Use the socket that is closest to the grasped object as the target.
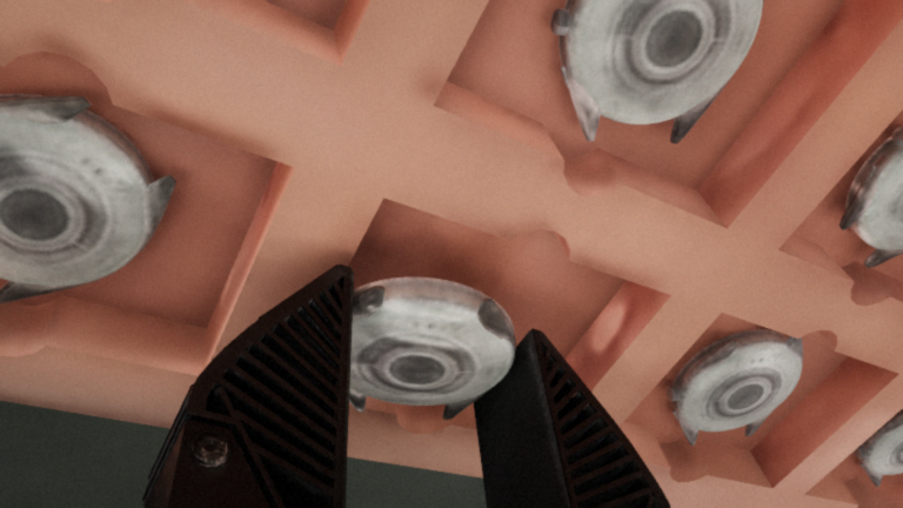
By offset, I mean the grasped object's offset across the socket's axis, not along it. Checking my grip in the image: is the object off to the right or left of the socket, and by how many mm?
Left, 12.9 mm

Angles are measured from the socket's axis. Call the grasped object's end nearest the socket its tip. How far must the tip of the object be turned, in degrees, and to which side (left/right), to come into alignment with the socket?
15 degrees, left

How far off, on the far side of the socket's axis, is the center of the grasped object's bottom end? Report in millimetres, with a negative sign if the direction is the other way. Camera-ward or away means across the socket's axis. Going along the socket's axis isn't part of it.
-18.0

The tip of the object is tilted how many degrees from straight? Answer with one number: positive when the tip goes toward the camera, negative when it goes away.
+9°

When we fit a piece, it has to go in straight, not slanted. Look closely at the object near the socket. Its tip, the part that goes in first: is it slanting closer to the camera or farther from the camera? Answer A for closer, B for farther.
A
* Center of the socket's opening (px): (480, 341)
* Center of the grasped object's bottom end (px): (419, 329)
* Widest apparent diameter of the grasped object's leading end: 189 px
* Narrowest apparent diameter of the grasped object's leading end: 106 px
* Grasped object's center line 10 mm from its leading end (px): (417, 368)
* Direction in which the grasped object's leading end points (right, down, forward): [0.01, -0.77, 0.64]
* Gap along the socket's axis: 7.7 mm
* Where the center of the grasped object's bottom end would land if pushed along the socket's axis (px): (413, 306)
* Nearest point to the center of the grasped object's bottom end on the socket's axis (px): (488, 364)
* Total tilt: 17 deg
